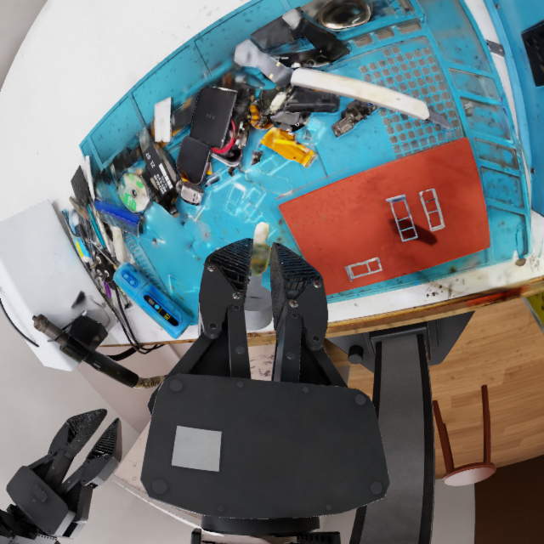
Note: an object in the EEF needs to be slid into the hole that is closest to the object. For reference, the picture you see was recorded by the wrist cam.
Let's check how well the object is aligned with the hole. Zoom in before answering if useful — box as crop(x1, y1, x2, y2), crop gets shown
crop(180, 200, 310, 330)
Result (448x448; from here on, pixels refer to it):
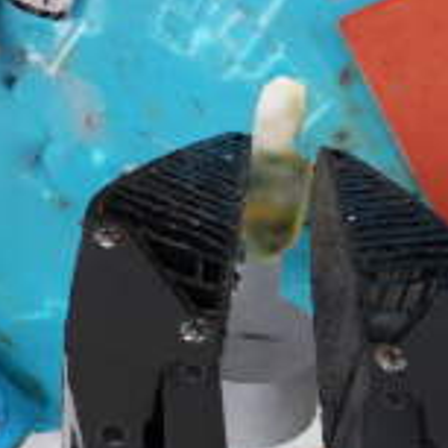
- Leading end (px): [264, 263]
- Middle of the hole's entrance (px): [250, 336]
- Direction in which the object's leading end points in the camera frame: [-0.09, 0.86, 0.50]
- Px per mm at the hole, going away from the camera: 2.6
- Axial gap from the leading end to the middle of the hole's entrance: 19 mm
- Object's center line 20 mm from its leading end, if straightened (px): [269, 186]
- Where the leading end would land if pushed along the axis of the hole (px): [260, 328]
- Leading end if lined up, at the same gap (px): [253, 270]

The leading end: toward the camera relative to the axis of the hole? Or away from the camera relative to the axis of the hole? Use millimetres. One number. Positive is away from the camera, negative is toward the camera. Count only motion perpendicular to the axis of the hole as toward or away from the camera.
3

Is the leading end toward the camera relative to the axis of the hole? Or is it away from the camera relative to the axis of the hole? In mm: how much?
Away, 3 mm

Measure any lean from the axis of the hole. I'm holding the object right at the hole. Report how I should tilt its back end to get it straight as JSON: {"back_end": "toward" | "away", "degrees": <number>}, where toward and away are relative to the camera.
{"back_end": "toward", "degrees": 3}

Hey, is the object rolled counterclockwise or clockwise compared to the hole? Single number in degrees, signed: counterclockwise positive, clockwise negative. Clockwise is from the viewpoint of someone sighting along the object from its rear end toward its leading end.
7
